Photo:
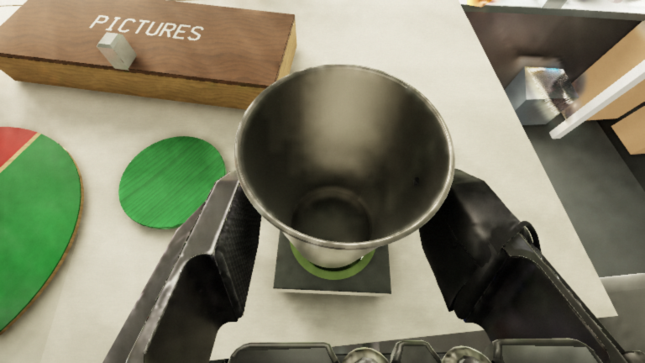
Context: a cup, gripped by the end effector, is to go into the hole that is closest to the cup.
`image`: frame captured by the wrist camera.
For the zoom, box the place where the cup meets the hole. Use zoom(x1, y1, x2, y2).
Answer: zoom(210, 40, 490, 320)
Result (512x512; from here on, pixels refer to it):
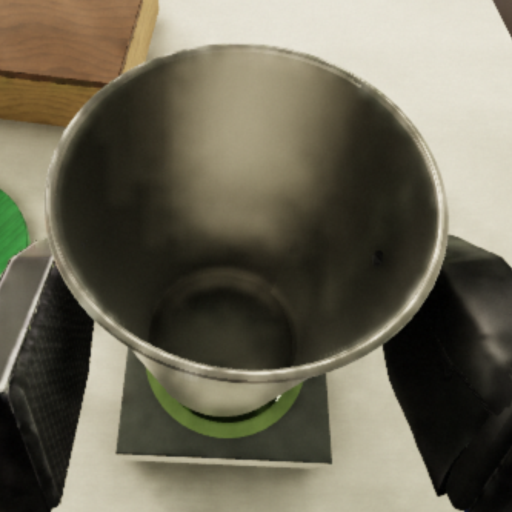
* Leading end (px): (222, 341)
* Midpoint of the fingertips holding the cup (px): (230, 243)
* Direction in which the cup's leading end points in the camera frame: [-0.02, 0.45, 0.89]
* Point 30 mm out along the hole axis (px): (231, 327)
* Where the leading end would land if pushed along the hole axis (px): (217, 366)
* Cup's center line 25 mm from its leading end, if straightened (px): (227, 313)

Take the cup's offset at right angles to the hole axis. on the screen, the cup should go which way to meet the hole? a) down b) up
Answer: b

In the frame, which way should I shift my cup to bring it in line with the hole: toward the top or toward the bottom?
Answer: top

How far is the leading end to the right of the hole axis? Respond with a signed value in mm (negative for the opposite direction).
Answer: -3.2

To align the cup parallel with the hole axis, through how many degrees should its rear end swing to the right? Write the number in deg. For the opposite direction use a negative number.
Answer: 0.5
